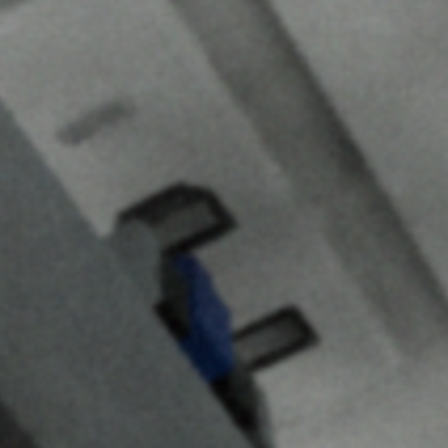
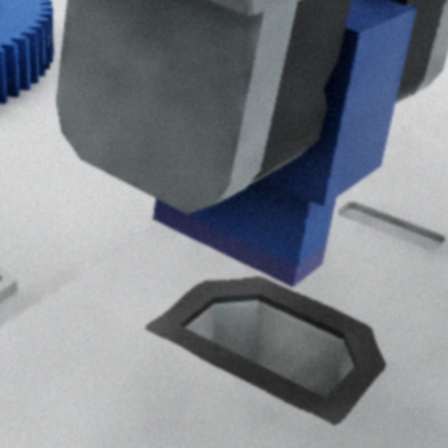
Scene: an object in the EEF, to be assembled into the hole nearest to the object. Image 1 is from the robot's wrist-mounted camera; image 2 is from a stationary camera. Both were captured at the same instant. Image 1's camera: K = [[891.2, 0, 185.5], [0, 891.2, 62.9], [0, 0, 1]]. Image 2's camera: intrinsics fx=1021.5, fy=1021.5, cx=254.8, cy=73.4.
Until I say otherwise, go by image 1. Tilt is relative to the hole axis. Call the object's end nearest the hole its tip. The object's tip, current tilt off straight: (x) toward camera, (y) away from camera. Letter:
y
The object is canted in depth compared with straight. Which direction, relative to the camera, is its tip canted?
Away from the camera
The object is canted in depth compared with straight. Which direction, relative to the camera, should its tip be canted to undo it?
Toward the camera
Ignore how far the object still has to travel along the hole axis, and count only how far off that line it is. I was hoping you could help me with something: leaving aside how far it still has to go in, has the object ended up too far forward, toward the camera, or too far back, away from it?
back
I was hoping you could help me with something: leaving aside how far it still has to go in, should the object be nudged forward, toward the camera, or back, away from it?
forward
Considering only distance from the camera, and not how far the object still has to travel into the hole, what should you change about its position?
Move it closer to the camera
